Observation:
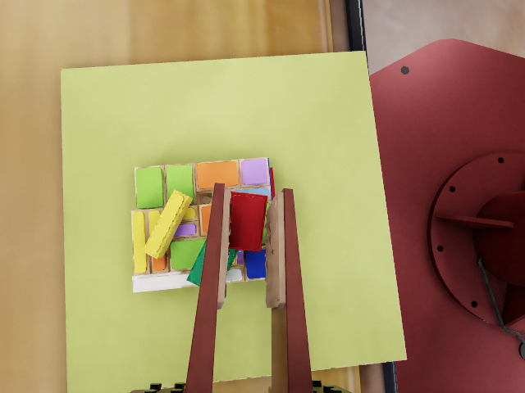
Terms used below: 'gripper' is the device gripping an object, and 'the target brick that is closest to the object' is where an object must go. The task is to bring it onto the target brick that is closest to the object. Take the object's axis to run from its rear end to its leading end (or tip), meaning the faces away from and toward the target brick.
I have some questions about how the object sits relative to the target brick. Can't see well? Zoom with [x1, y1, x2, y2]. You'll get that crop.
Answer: [160, 90, 370, 300]
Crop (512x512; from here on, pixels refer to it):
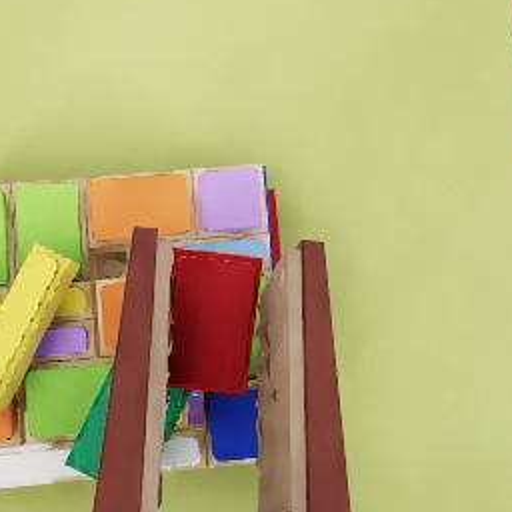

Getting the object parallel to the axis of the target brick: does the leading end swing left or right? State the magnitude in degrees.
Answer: Right, 6°

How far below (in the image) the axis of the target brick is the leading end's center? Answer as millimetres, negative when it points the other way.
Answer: -16.6

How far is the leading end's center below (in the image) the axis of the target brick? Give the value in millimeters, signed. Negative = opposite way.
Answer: -16.6

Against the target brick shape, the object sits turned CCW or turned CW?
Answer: CCW

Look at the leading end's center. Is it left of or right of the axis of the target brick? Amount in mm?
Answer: Right, 12.3 mm

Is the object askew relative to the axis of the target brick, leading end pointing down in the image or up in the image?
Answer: Up

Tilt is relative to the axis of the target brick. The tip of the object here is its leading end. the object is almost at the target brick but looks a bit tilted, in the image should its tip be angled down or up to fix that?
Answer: its tip should be angled down.

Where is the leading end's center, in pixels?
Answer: [204, 314]

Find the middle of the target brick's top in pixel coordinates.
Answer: [138, 404]

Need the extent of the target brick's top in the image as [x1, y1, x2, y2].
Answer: [68, 316, 206, 495]

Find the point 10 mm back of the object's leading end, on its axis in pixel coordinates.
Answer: [209, 322]

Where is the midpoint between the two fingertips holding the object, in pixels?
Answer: [219, 269]

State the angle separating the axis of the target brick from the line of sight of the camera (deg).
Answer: 8°

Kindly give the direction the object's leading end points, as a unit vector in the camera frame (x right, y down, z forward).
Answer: [-0.14, -0.06, 0.99]

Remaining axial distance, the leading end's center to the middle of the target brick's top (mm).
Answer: Can't tell exactly from nearly end-on: about 0 to 11 mm. A look from the side would help.

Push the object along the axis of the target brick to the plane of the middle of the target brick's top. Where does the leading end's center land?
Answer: [205, 315]

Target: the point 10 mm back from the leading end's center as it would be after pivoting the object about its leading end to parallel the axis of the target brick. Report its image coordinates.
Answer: [203, 312]
